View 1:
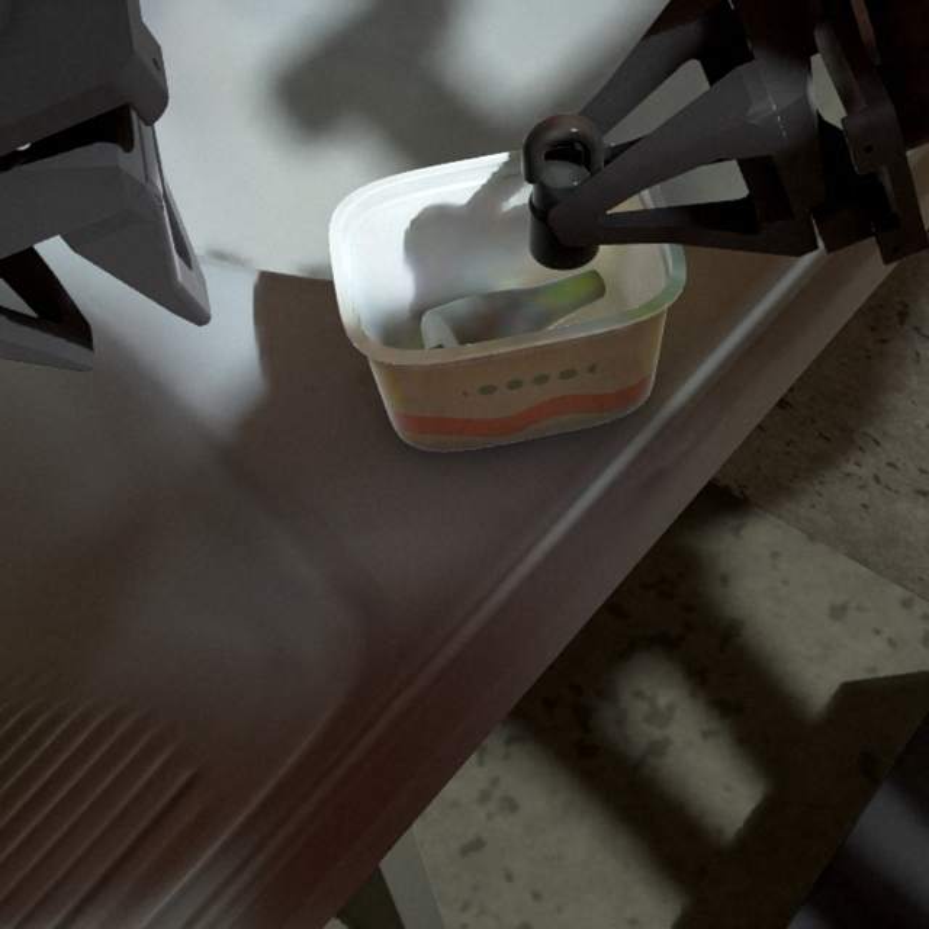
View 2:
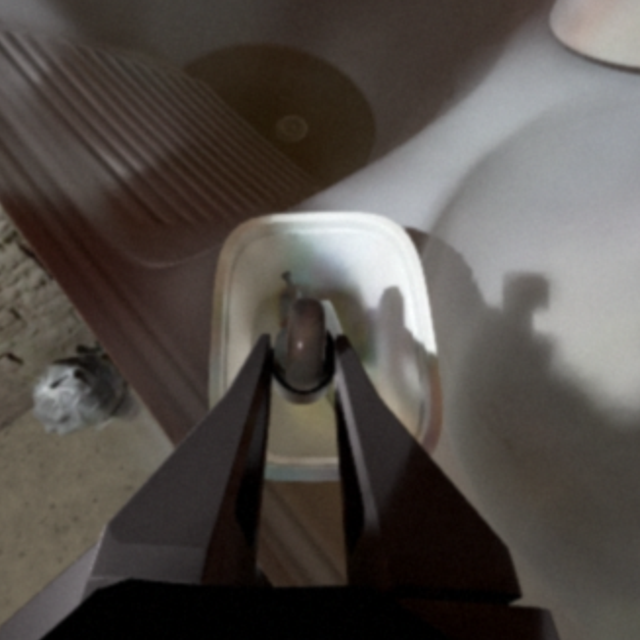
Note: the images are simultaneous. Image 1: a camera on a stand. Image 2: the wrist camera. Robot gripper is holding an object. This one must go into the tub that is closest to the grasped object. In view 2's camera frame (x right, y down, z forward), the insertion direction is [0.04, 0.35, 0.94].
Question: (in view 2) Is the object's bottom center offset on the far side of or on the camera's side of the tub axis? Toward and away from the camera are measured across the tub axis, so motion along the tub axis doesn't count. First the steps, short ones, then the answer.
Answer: View 2: bottom at [301, 374], tub at [321, 329]
View 1: bottom at [564, 246], tub at [502, 245]
Let g be the gap along the axis, d the offset away from view 2's camera, and s the offset to the right in view 2
s ≈ -4.3 mm
In view 2 it looks -18.7 mm out along the axis: 0.37 g + 0.93 d + 0.03 s = -18.7
In view 1 it looks -2.6 mm out along the axis: 0.71 g + 0.06 d + 0.7 s = -2.6
Solving: g = 2.3 mm, d = -20.9 mm
So: camera's side

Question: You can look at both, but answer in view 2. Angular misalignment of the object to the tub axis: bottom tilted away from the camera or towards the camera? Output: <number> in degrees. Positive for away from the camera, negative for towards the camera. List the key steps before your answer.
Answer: If it were straight, the object would be seen about 15° from end-on
It's seen about 14° from end-on
Its rear end leans 15 - 14 = 1° towards the camera, so its bottom points away from the camera
So: 1
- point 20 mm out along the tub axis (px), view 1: [498, 200]
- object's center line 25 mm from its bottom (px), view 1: [563, 190]
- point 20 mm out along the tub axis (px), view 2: [325, 309]
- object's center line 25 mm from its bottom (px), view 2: [303, 356]
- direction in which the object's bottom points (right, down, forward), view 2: [0.04, 0.33, 0.94]
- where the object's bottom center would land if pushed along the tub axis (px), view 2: [301, 376]
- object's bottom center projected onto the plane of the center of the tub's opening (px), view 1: [564, 251]

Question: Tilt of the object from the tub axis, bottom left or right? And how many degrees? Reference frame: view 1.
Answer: 1° left
